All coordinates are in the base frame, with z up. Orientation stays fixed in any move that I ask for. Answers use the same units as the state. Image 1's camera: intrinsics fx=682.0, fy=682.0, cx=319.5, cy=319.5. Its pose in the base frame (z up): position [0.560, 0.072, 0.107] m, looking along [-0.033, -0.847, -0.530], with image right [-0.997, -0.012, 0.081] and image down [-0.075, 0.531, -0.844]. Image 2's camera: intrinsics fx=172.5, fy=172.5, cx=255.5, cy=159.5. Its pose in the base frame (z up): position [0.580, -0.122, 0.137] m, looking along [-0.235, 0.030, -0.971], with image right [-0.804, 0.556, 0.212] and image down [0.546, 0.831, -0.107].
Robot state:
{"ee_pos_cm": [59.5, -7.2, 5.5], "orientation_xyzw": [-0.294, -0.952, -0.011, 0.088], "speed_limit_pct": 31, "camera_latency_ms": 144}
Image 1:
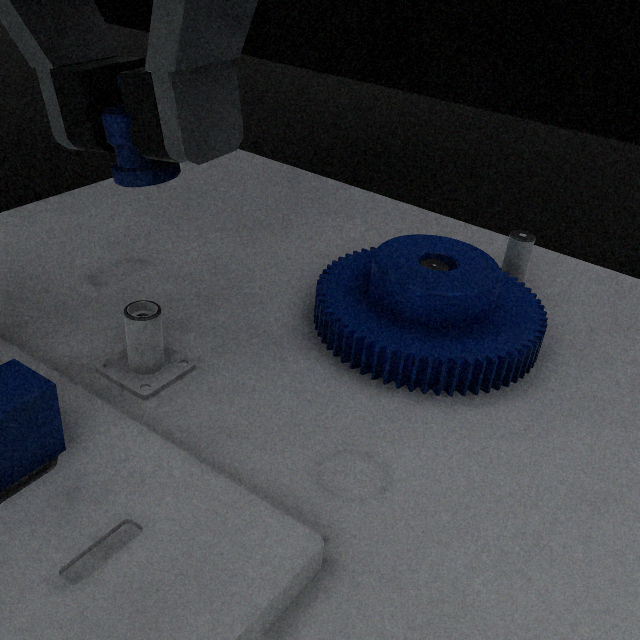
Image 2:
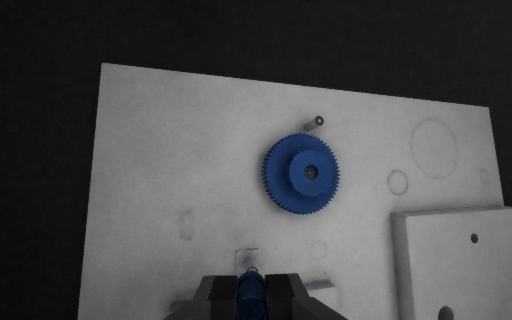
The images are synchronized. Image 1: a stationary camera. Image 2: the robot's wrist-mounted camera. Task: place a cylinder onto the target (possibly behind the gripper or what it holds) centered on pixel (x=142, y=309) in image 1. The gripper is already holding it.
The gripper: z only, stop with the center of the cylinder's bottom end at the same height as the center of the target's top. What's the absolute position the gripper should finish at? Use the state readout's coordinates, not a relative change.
[59.5, -7.2, 2.8]
